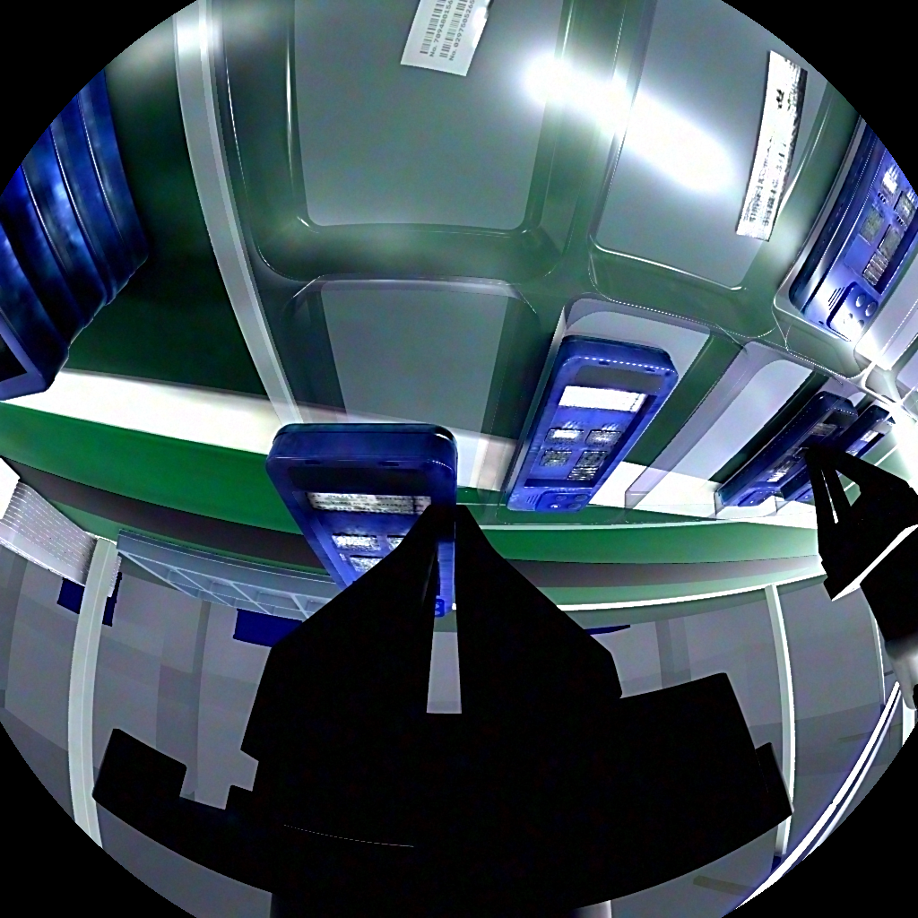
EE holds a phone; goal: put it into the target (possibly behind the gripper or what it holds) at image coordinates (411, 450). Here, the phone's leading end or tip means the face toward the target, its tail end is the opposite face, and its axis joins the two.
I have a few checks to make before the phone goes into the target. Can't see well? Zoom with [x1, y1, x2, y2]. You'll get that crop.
[190, 200, 730, 740]
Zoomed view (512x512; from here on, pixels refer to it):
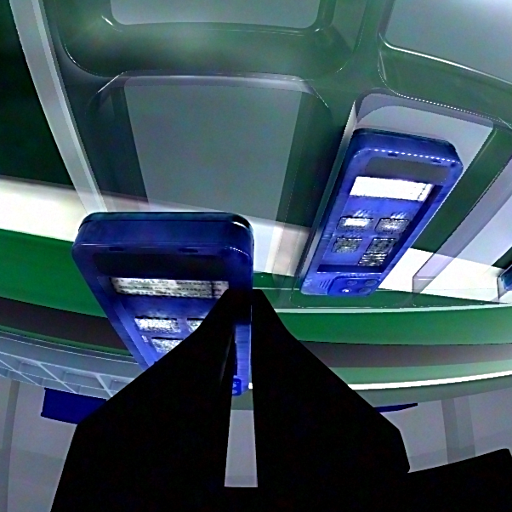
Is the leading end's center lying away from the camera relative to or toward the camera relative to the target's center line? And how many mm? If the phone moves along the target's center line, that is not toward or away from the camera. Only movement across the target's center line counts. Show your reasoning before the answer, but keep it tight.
Leading end at [193, 319], target at [209, 237]
Gap along the axis ≈ 37.5 mm
Pushed straight in, it lands at [199, 246]
Its miss has a component of 9.8 px away from the camera
Scale that way ≈ 1.16 px/mm
Offset = 9.8 / 1.16 = 8.4 mm
=> away, 8.4 mm
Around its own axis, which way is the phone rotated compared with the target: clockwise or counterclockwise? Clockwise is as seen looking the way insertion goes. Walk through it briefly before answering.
Across its leading end, its midline runs from [128, 316] to [262, 321]
Matched to the target, that would run from [127, 314] to [262, 323]
So it's rolled about 3° counterclockwise
=> counterclockwise
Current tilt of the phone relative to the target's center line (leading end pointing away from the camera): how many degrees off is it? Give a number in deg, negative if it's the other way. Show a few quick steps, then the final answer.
If it were straight, the phone would be seen about 70° from end-on
It's seen about 62° from end-on
Its tail end leans 70 - 62 = 8° toward the camera, so its leading end points away from the camera
=> 8
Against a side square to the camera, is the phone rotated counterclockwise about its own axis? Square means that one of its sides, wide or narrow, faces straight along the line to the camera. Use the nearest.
yes
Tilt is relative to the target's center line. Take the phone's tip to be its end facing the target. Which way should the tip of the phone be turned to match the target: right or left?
Left
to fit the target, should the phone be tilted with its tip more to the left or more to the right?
left
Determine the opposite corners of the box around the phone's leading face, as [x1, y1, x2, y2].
[88, 209, 259, 372]
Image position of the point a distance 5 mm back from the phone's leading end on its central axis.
[192, 329]
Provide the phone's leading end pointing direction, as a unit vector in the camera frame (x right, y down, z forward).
[0.00, -0.75, 0.66]
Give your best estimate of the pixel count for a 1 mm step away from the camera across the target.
1.2
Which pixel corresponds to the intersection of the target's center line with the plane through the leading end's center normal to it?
[204, 313]
